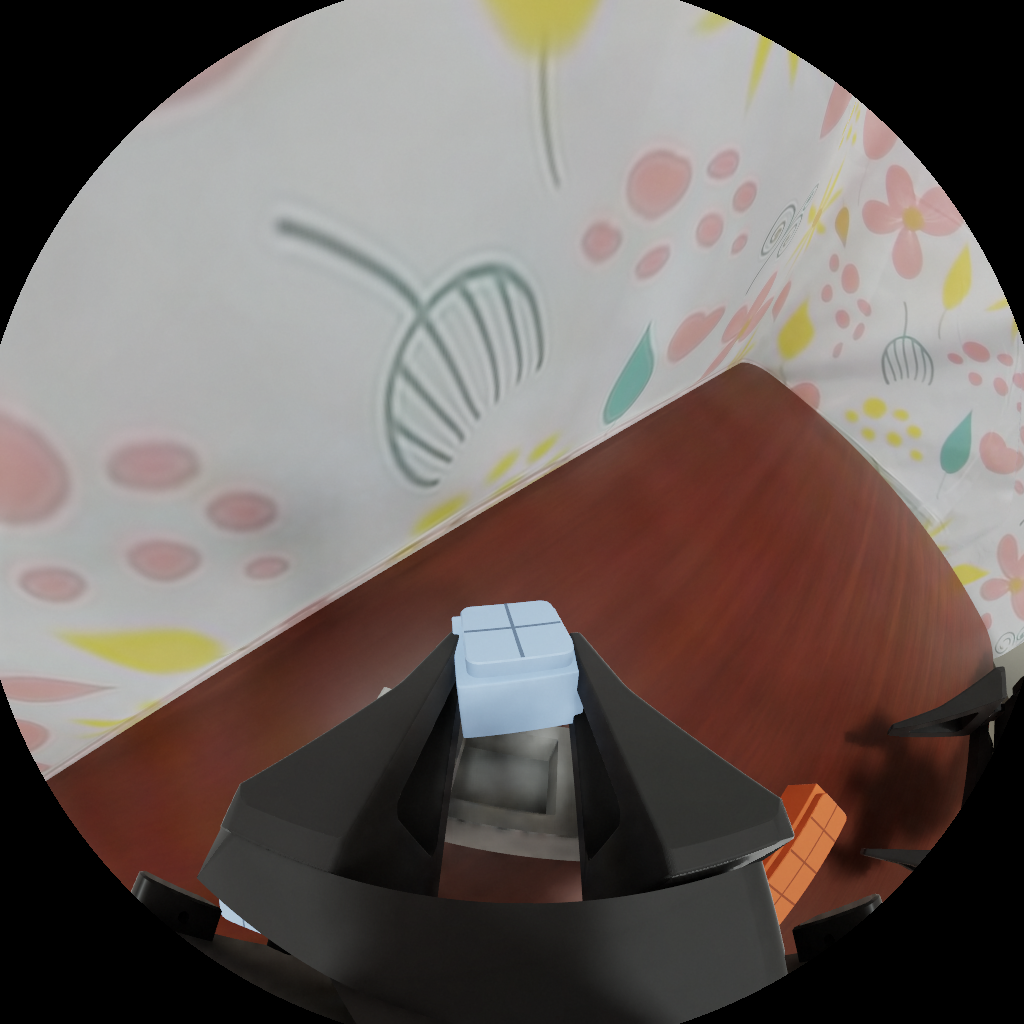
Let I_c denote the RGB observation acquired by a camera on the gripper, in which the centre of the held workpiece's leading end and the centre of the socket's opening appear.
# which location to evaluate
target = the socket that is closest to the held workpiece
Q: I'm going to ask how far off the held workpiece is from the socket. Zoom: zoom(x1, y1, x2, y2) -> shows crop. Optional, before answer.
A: zoom(280, 630, 590, 940)
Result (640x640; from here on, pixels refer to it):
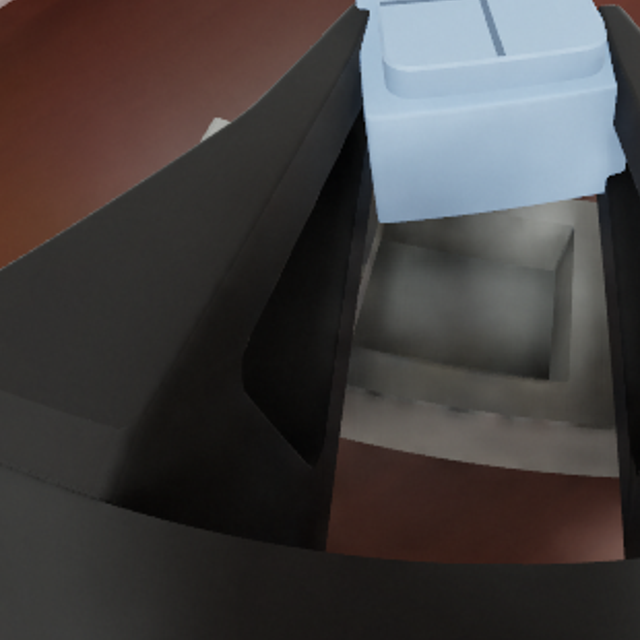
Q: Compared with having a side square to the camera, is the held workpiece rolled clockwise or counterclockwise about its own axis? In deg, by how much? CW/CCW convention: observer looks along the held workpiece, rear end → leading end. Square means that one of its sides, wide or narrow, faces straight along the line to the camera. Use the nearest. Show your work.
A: Across its leading end, its midline runs from [370, 141] to [589, 114]
Square to the camera, that would run from [370, 128] to [592, 126]
So it's rolled about 10° counterclockwise
Final answer: 10° counterclockwise
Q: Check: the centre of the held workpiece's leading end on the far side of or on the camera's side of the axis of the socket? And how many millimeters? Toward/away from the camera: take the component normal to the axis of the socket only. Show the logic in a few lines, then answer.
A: Leading end at [481, 129], socket at [469, 283]
Gap along the axis ≈ 27.6 mm
Pushed straight in, it lands at [453, 241]
Its miss has a component of 36.9 px away from the camera
Scale that way ≈ 4.7 px/mm
Offset = 36.9 / 4.7 = 7.9 mm
Final answer: 7.9 mm to the far side
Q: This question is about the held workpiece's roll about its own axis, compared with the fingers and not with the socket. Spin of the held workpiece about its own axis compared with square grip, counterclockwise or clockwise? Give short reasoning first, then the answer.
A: Across its leading end, its midline runs from [370, 141] to [589, 114]
Square in the fingers, that would run from [371, 125] to [593, 128]
So it's rolled about 12° counterclockwise
Final answer: Counterclockwise
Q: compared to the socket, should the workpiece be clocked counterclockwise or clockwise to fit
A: clockwise
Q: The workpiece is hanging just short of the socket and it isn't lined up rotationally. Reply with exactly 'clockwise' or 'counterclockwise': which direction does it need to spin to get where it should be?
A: clockwise
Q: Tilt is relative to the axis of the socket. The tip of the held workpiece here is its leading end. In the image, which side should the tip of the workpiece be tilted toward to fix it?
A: Left
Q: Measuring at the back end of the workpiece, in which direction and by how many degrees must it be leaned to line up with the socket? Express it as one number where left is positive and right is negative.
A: -10°
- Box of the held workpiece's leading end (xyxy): [364, 51, 623, 224]
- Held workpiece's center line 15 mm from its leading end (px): [481, 50]
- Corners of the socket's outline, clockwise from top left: [387, 191], [574, 225], [568, 383], [343, 343]
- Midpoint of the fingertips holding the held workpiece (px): [486, 36]
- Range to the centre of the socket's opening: 12.9 cm
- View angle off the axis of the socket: 35°
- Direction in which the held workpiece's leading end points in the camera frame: [0.01, 0.96, 0.28]
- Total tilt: 10°
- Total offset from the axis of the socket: 9.0 mm
